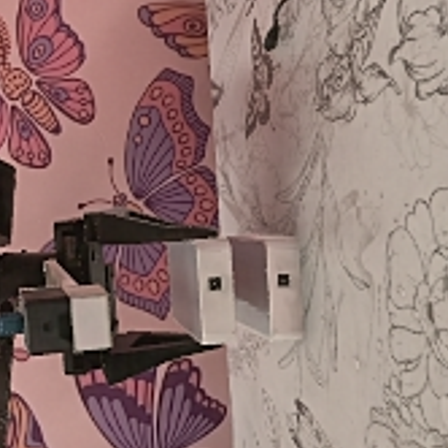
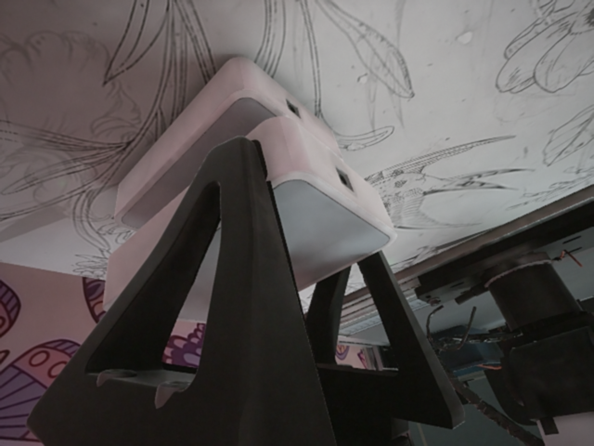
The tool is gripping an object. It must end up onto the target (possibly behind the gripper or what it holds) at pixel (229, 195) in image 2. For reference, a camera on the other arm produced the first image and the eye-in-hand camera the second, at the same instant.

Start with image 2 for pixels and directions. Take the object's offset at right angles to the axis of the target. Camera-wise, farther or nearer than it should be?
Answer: Nearer
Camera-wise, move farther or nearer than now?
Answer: Farther
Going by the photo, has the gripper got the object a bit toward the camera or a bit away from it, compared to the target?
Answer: A bit toward the camera, 10.1 mm.
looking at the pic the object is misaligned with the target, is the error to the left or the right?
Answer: to the right
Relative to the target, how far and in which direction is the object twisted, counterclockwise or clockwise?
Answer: It's twisted 2° clockwise.
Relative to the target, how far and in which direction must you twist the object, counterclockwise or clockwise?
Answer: Twist it 2° counterclockwise.
